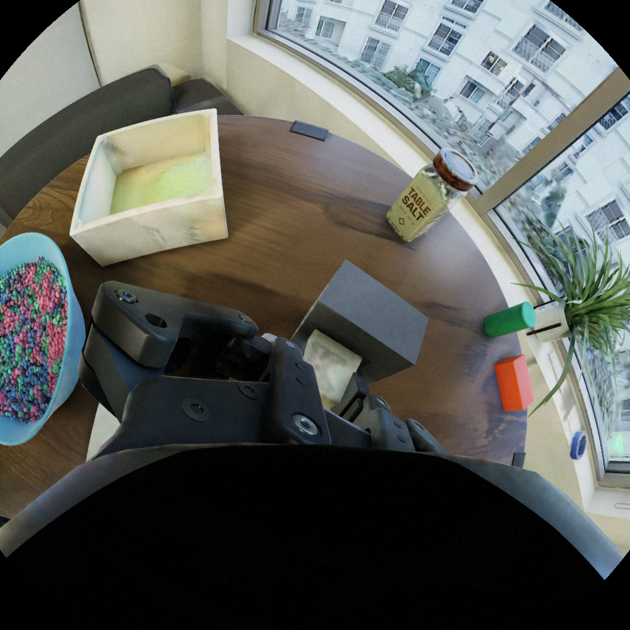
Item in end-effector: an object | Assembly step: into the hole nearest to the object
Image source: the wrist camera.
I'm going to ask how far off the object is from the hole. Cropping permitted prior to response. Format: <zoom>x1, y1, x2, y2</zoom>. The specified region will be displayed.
<zoom>280, 280, 400, 400</zoom>
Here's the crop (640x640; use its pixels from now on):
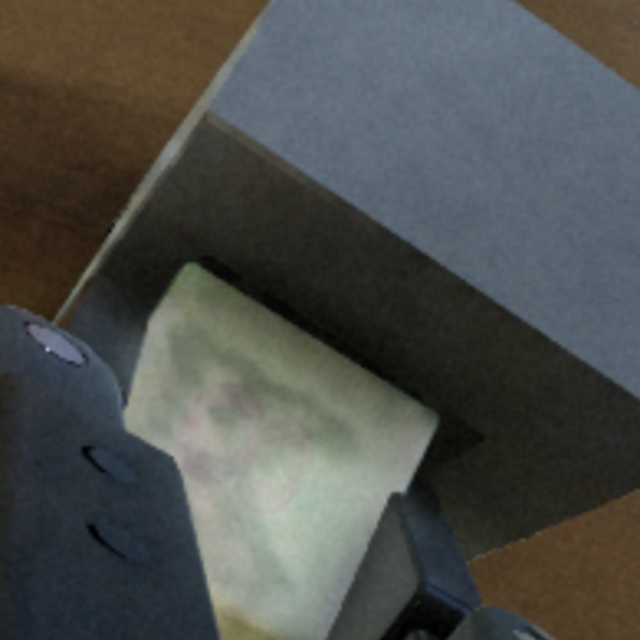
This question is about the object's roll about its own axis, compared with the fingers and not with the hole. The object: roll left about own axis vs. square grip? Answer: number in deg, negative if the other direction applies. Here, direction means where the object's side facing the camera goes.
+5.0
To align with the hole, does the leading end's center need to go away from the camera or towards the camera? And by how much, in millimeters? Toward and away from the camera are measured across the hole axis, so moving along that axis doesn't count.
5 mm away
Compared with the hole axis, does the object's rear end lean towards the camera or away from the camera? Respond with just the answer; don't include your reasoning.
Towards
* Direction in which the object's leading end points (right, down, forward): [0.45, -0.68, 0.58]
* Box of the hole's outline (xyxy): [107, 251, 489, 514]
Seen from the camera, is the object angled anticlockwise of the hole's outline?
Yes
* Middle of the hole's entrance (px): [283, 398]
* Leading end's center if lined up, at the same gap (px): [272, 420]
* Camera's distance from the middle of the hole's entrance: 16.0 cm
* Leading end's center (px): [268, 395]
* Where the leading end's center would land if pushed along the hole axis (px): [280, 373]
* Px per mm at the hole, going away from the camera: 4.0
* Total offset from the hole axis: 5 mm
